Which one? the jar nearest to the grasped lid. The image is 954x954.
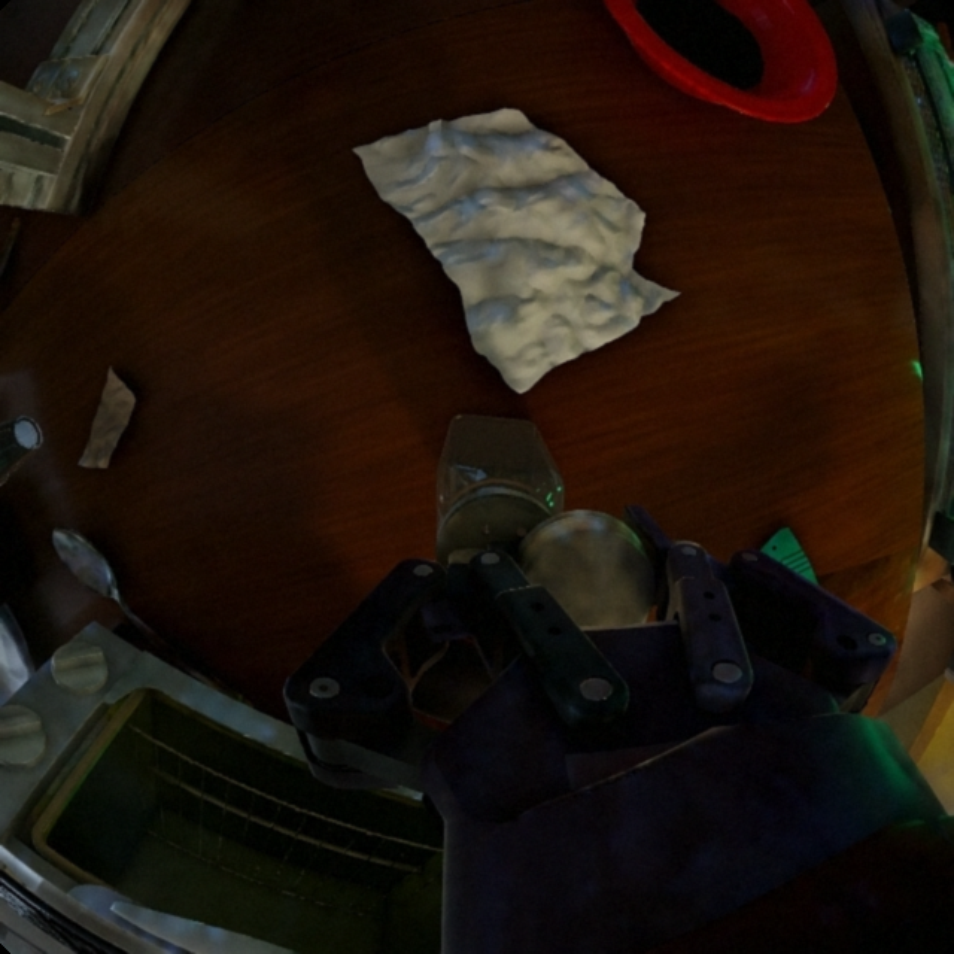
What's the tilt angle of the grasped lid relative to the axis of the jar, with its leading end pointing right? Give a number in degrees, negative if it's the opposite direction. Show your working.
Leading end at (581, 579)
10 mm back along its center line: (587, 595)
If it were straight, that would be at (588, 596)
The difference has a component of 0.1 px left
At about 3.35 px/mm, that's 0.1 / 3.35 = 0.0 mm
Its back end leans asin(0.0 / 10) = 0° that way
Answer: 0

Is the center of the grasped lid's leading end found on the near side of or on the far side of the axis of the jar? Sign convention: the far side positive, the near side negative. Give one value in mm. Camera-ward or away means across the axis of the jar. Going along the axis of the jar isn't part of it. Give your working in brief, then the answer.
Leading end at (581, 579), jar at (501, 560)
Gap along the axis ≈ 2.5 mm
Pushed straight on, it lands at (579, 576)
Its miss has a component of 38.2 px to the far side
Scale that way ≈ 2.74 px/mm
Offset = 38.2 / 2.74 = 13.9 mm
Answer: 13.9
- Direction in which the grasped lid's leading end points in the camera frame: [0.00, -0.26, 0.96]
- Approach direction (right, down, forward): [-0.02, -0.30, 0.95]
